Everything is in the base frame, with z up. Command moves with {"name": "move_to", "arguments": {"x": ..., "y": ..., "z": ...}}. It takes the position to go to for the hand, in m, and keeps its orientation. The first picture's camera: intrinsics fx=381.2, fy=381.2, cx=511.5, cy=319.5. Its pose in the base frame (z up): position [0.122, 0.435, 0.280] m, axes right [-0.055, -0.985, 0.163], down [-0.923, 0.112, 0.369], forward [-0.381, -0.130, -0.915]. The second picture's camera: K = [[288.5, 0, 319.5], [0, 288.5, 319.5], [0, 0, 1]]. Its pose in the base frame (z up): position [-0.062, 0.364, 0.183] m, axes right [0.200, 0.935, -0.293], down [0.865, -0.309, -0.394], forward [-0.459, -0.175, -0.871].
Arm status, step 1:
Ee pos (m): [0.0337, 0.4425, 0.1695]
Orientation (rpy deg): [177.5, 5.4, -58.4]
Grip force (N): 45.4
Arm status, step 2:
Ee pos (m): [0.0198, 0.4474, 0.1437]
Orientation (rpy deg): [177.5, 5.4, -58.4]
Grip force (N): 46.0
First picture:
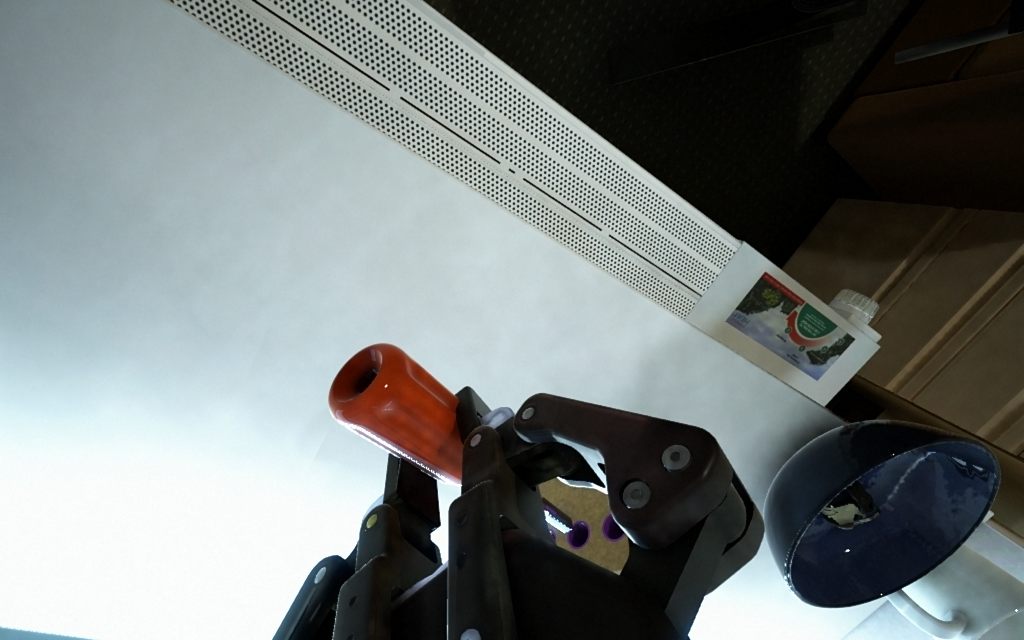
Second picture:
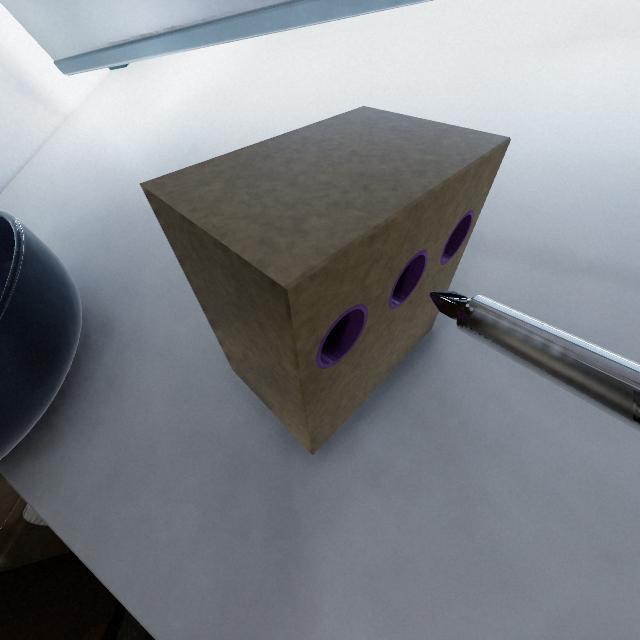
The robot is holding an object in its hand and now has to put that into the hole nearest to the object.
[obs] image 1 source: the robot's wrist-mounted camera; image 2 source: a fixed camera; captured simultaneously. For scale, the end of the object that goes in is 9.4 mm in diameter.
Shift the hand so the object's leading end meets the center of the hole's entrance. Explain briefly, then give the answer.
Now at [0.0198, 0.4474, 0.1437]
Move by [-0.0052, -0.0039, 0.0009]
x: 0.0198 - 0.0052 = 0.0146
y: 0.4474 - 0.0039 = 0.4435
z: 0.1437 + 0.0009 = 0.1446
Answer: {"name": "move_to", "arguments": {"x": 0.0146, "y": 0.4435, "z": 0.1446}}
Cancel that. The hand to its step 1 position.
{"name": "move_to", "arguments": {"x": 0.0337, "y": 0.4425, "z": 0.1695}}
